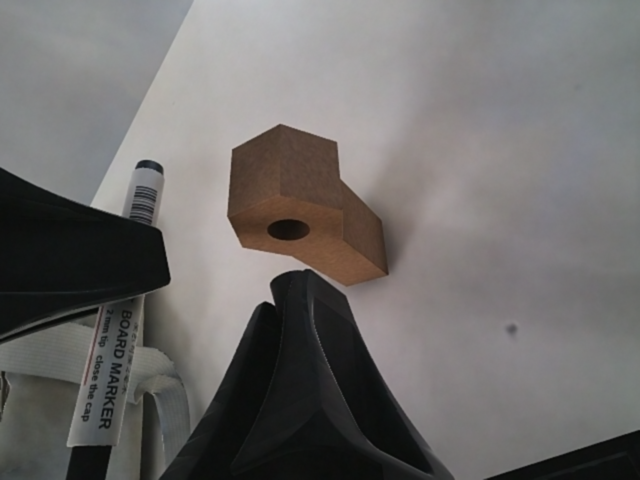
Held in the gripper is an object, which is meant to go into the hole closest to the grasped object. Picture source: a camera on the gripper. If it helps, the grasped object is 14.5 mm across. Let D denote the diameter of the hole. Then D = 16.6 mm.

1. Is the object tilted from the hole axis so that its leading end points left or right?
Left
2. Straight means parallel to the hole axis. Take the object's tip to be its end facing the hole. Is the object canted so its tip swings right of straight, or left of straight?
Left
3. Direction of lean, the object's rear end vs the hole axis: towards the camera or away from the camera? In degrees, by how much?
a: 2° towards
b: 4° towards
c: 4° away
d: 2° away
b
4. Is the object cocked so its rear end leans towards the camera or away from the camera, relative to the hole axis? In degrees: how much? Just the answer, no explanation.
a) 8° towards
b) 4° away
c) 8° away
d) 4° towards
d
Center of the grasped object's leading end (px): [288, 280]
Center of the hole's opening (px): [288, 230]
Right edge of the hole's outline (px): [310, 230]
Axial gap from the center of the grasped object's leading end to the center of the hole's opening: 21 mm
